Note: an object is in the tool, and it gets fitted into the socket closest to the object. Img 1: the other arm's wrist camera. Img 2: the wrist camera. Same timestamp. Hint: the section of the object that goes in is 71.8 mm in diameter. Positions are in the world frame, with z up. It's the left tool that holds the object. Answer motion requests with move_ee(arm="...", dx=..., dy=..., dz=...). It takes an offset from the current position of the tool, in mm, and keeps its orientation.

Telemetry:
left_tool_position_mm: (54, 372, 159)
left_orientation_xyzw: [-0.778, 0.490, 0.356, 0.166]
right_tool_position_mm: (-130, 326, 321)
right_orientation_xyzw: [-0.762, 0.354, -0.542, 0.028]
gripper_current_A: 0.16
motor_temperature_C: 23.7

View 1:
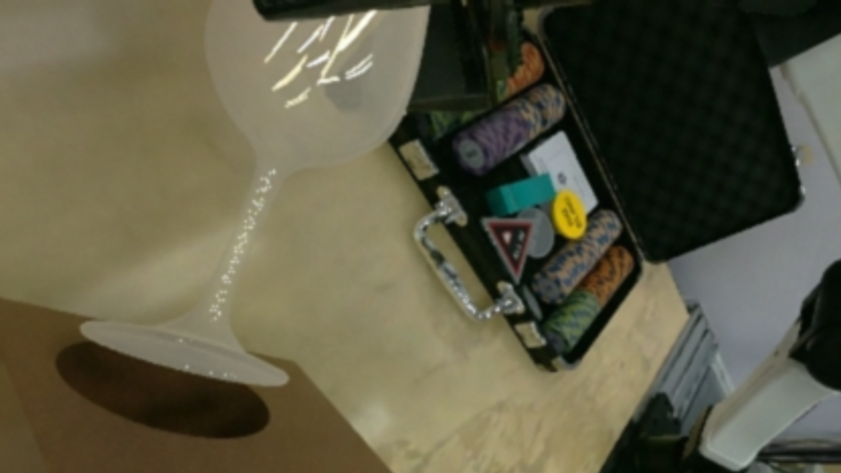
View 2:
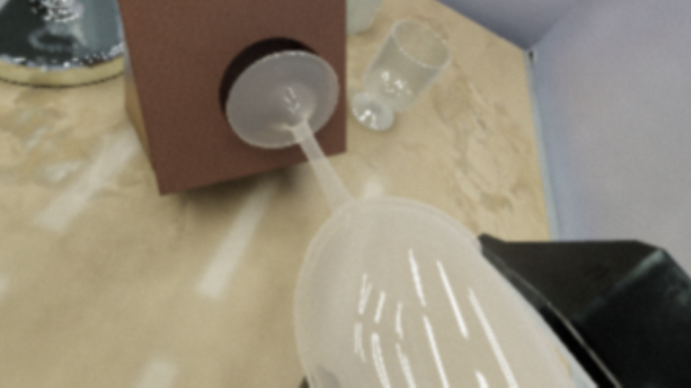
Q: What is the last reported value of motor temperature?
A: 23.7 C
